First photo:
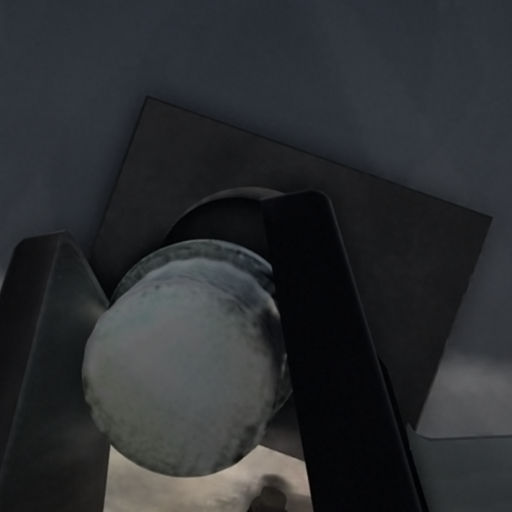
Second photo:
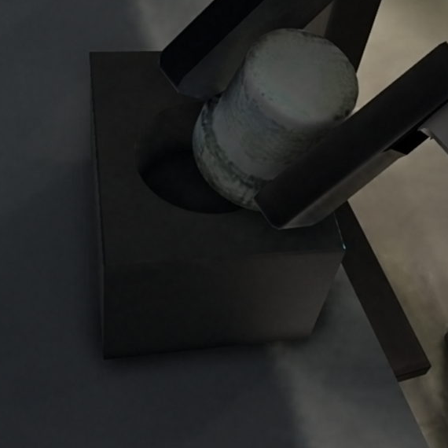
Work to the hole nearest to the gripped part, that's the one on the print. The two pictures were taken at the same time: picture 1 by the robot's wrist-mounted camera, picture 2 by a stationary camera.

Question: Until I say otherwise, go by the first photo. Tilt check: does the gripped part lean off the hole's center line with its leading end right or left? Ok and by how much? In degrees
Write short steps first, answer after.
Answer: Leading end at (205, 331)
20 mm back along its center line: (183, 369)
If it were straight, that would be at (222, 356)
The difference has a component of 38.9 px left
At about 9.67 px/mm, that's 38.9 / 9.67 = 4.0 mm
Its rear end leans asin(4.0 / 20) = 12° that way, so its leading end points right
So: right, 12 degrees

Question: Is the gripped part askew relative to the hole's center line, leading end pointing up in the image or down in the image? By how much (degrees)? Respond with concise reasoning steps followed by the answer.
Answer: Leading end at (205, 331)
20 mm back along its center line: (183, 369)
If it were straight, that would be at (222, 356)
The difference has a component of 13.8 px down in the image
At about 9.67 px/mm, that's 13.8 / 9.67 = 1.4 mm
Its rear end leans asin(1.4 / 20) = 4° that way, so its leading end points up in the image
So: up, 4 degrees

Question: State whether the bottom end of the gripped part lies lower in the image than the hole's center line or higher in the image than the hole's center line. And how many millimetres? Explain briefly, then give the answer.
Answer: Leading end at (205, 331), hole at (249, 282)
Gap along the axis ≈ 5.1 mm
Pushed straight in, it lands at (202, 326)
Its miss has a component of 43.7 px down in the image
Scale that way ≈ 6.84 px/mm
Offset = 43.7 / 6.84 = 6.4 mm
So: lower, 6.4 mm

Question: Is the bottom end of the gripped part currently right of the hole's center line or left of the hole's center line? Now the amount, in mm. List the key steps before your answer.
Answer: Leading end at (205, 331), hole at (249, 282)
Gap along the axis ≈ 5.1 mm
Pushed straight in, it lands at (202, 326)
Its miss has a component of 46.7 px left
Scale that way ≈ 6.86 px/mm
Offset = 46.7 / 6.86 = 6.8 mm
So: left, 6.8 mm
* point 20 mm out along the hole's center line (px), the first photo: (278, 291)
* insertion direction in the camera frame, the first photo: [0.03, 0.01, 1.00]
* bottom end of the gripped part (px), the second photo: (257, 151)
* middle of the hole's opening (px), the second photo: (207, 154)
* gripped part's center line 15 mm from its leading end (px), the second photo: (284, 106)
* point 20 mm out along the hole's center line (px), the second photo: (219, 80)
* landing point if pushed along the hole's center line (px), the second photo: (253, 169)

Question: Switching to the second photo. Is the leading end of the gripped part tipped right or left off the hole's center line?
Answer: left
